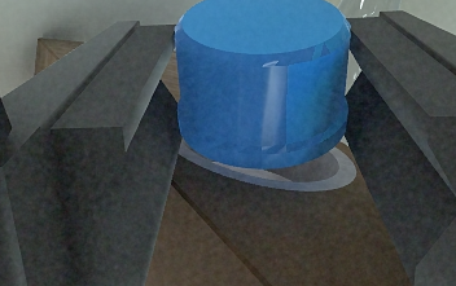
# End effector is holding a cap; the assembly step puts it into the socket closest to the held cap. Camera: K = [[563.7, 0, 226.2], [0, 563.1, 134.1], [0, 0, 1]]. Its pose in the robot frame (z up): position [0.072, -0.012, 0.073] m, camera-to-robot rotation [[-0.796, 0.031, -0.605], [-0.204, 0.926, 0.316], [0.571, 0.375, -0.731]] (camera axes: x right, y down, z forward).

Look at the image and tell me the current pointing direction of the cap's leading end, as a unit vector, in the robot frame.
[-0.35, 0.93, -0.08]
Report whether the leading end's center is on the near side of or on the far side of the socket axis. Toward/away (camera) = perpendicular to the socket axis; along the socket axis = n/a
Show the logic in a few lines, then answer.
Leading end at [261, 117], socket at [258, 145]
Gap along the axis ≈ 11.0 mm
Pushed straight in, it lands at [249, 168]
Its miss has a component of 23.9 px to the near side
Scale that way ≈ 1.59 px/mm
Offset = 23.9 / 1.59 = 15.0 mm
Answer: near side
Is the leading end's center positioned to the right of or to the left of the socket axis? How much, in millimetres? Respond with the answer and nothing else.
left, 0.7 mm
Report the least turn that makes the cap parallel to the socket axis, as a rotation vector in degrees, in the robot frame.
[5, 0, -20]
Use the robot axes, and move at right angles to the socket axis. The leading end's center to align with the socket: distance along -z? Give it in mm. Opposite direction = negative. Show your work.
Move right ≈ 0.7 mm, along [-0.73, 0.00, 0.68]
Move to the far side ≈ 15.0 mm, along [-0.68, 0.00, -0.73]
z: 0.7 × 0.68 + 15.0 × -0.73 = -10.5 mm
Answer: 10.5
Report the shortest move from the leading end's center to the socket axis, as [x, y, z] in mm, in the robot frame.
[-10.8, 0.0, -10.5]
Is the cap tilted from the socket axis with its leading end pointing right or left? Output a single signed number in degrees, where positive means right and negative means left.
11
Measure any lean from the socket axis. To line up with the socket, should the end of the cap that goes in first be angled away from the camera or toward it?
toward
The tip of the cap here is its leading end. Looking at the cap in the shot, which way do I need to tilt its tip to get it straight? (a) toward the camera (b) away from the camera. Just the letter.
a
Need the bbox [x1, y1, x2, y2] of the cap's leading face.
[178, 77, 346, 168]
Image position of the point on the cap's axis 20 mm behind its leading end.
[261, 22]
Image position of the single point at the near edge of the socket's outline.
[251, 175]
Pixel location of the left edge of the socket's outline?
[179, 126]
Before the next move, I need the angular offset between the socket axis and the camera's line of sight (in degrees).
71°
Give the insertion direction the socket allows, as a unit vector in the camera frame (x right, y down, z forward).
[-0.20, 0.93, 0.32]
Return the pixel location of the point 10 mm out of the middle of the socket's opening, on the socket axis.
[268, 104]
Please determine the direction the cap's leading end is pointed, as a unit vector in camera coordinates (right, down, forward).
[0.04, 0.82, 0.57]
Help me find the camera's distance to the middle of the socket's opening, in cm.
12.8 cm
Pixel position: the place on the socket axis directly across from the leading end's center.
[269, 100]
